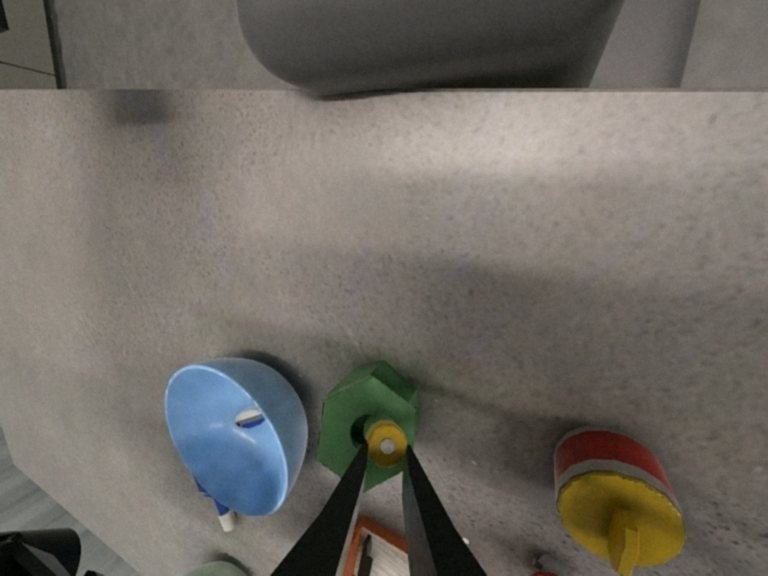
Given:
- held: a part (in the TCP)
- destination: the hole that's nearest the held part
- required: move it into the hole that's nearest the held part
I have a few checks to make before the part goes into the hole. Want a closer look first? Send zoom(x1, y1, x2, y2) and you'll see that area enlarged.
zoom(320, 380, 420, 480)
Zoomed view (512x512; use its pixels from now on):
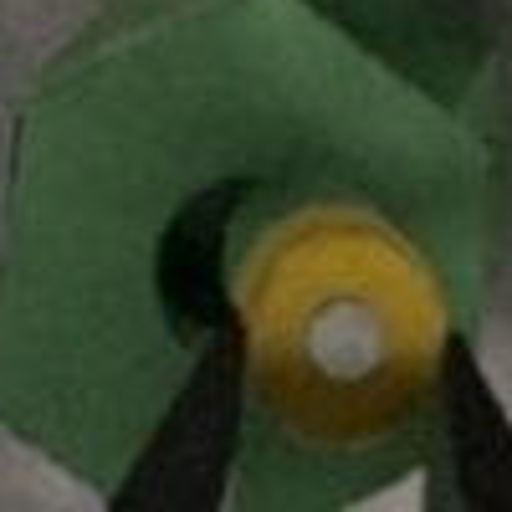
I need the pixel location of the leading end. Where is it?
(302, 251)
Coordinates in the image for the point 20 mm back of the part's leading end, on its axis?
(318, 284)
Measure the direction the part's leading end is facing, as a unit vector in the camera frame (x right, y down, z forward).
[-0.09, 0.26, 0.96]
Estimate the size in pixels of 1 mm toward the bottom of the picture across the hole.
10.0
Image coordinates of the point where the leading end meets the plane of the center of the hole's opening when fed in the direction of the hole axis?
(296, 242)
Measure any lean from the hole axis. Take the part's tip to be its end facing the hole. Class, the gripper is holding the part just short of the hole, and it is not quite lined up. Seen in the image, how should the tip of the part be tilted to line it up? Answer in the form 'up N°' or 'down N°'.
up 2°
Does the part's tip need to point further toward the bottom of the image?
No
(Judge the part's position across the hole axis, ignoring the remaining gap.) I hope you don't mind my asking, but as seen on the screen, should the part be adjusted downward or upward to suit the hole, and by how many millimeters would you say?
Downward, 2.7 mm
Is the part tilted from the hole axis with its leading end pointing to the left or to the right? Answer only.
Right
